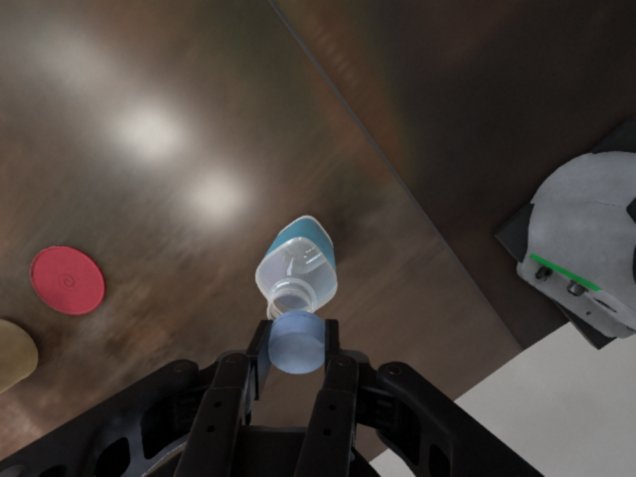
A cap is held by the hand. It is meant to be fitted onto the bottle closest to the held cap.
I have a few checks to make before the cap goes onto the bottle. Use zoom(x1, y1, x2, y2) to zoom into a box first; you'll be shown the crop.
zoom(230, 250, 340, 360)
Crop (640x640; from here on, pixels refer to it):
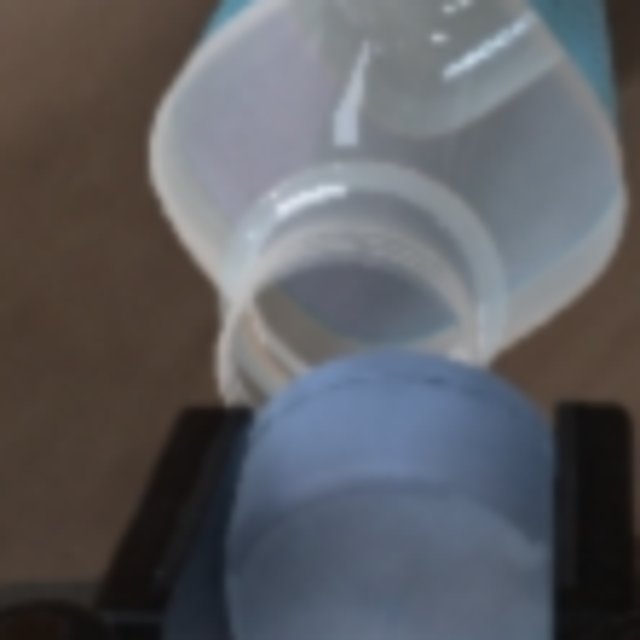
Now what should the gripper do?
Tilt the cap's rear end 11 deg toward the camera, pivoting on its leading end. Move the cap 7.4 mm left and 1.4 mm toward the camera. Then slide it straight on.
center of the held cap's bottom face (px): x=404, y=477
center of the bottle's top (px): x=346, y=373
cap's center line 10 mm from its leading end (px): x=396, y=558
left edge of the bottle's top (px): x=216, y=350
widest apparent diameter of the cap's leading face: 326 px
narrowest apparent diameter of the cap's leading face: 249 px
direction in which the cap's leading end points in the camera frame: [0.02, -0.44, 0.90]
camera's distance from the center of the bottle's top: 18.2 cm
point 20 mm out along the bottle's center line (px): x=321, y=485
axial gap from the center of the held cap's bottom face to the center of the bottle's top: 14.3 mm
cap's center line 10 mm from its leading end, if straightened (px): x=395, y=541
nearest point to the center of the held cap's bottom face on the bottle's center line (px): x=329, y=450
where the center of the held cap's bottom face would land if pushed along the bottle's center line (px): x=415, y=397
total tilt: 11 deg
